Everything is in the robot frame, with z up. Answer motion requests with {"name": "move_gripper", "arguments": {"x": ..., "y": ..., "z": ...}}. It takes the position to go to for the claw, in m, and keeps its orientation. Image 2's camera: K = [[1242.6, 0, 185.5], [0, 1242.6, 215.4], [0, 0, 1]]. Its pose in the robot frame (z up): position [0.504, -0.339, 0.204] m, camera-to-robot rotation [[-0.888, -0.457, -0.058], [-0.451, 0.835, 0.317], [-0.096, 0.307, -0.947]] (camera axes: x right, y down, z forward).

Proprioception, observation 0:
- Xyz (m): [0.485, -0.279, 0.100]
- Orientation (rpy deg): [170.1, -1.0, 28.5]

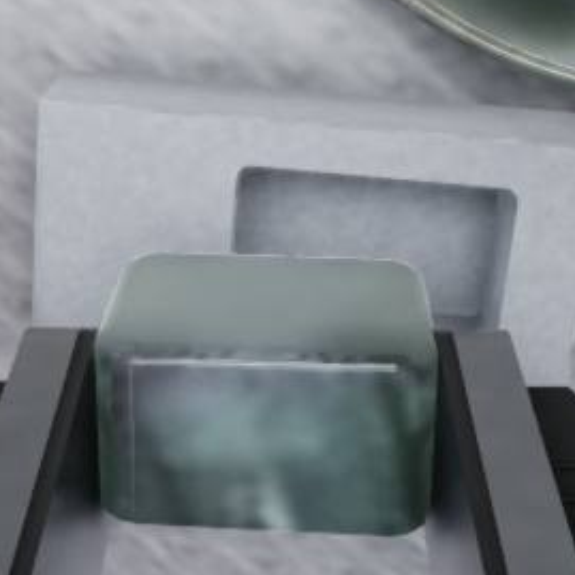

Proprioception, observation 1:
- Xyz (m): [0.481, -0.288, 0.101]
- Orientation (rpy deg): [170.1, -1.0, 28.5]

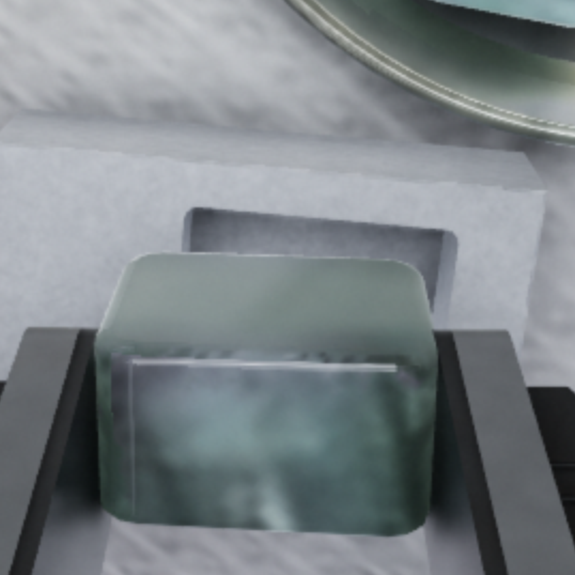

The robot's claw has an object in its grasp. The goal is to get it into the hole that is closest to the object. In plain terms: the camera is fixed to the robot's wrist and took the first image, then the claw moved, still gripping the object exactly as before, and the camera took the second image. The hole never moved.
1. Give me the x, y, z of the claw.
[0.481, -0.288, 0.101]

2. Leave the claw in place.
{"name": "move_gripper", "arguments": {"x": 0.481, "y": -0.288, "z": 0.101}}
